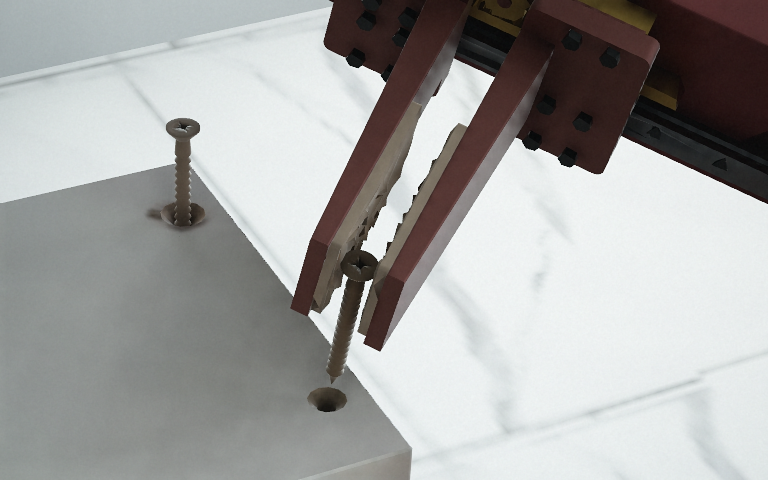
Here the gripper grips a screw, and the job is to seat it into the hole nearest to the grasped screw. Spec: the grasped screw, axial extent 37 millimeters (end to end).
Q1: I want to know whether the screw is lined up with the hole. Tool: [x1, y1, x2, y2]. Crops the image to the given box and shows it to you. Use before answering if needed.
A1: [190, 210, 420, 440]
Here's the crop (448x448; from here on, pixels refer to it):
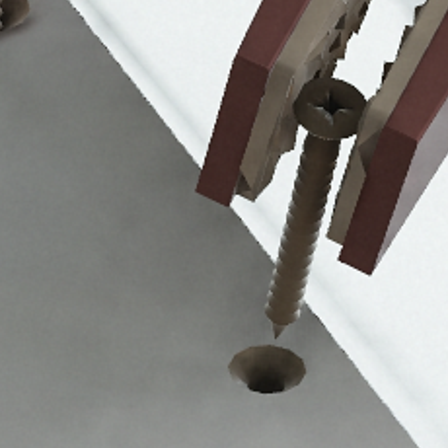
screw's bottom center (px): (275, 339)
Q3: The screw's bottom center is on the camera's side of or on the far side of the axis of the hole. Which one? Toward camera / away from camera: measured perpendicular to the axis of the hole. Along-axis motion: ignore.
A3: far side
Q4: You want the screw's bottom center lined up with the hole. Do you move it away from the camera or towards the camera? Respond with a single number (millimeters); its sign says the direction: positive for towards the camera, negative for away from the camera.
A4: 2.3
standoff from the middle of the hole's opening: 2.0 mm
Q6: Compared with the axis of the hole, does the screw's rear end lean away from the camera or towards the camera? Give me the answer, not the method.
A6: towards
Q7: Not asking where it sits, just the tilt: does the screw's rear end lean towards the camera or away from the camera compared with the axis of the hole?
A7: towards
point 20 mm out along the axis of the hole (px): (274, 207)
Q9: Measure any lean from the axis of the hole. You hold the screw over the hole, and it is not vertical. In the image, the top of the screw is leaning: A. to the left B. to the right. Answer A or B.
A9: B
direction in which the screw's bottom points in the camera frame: [-0.16, 0.64, 0.75]
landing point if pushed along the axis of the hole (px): (274, 355)
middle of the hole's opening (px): (267, 369)
